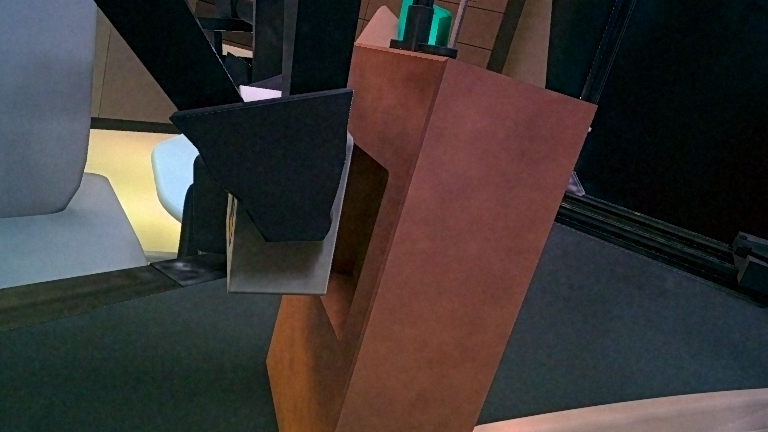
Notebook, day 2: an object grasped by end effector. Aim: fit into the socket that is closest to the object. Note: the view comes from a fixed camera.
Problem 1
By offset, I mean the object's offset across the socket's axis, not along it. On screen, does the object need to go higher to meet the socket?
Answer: No
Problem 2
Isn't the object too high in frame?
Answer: Yes
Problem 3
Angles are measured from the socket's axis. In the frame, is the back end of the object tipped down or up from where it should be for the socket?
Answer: down
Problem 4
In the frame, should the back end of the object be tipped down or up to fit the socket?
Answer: up
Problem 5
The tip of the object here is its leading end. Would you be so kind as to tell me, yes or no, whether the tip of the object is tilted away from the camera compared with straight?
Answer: No
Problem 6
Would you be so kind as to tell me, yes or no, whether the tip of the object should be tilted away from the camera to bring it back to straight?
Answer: Yes
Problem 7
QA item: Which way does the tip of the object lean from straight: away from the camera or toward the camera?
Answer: The tip leans 3° toward the camera.
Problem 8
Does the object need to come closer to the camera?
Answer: Yes.
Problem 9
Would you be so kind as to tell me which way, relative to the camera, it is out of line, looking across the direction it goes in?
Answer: Away from the camera
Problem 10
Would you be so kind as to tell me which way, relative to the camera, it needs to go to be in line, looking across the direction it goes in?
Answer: Toward the camera
